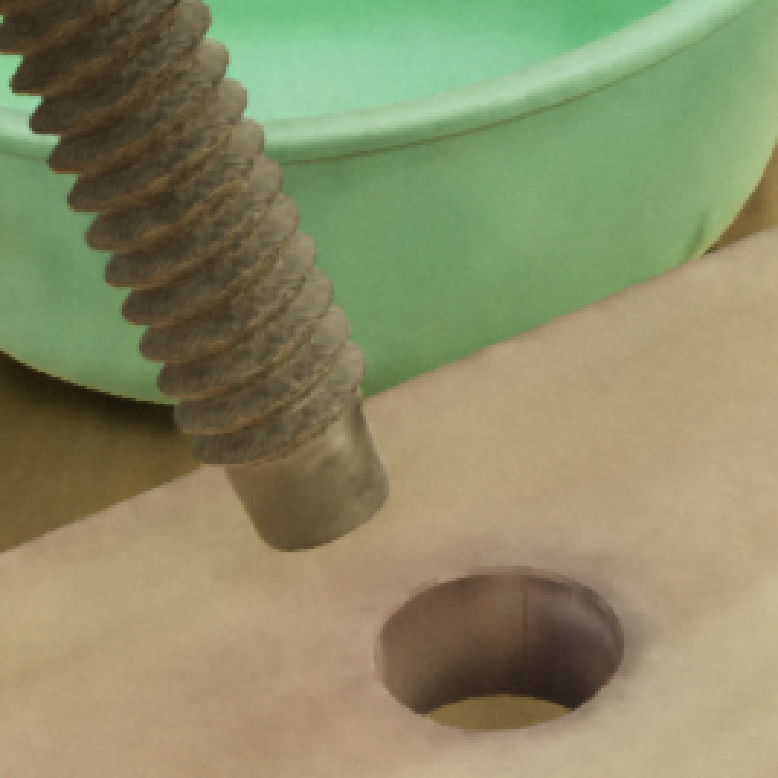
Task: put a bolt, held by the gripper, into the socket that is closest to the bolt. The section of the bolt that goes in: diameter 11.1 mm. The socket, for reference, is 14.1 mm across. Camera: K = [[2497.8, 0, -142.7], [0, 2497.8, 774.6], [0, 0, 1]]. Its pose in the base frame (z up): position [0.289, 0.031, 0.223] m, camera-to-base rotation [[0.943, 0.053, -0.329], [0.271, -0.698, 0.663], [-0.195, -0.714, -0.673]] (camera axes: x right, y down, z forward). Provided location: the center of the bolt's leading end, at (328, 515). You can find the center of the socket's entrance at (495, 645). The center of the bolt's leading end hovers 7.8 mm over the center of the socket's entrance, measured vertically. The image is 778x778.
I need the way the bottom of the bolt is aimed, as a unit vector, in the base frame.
[0.34, -0.12, -0.93]

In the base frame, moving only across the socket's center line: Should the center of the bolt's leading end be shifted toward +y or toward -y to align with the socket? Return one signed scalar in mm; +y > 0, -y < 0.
-2.3

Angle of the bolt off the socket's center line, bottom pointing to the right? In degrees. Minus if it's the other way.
18

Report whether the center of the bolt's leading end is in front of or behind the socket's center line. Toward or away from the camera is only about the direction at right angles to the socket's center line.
behind

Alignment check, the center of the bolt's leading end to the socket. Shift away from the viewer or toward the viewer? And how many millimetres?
toward, 3.8 mm

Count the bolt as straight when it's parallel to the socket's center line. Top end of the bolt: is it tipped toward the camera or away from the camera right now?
away

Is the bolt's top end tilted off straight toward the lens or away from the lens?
Away from the lens, 11 degrees.

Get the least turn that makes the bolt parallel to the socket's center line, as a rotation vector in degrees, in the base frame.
[7, 20, 0]

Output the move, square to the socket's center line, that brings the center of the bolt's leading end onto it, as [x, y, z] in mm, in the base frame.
[9.7, -2.3, 0.0]
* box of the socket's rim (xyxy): [375, 569, 617, 727]
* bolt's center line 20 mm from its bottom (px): (190, 225)
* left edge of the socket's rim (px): (373, 653)
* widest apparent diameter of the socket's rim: 242 px
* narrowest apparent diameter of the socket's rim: 157 px
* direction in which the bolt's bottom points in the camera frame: [0.47, 0.77, 0.43]
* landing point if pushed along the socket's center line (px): (337, 614)
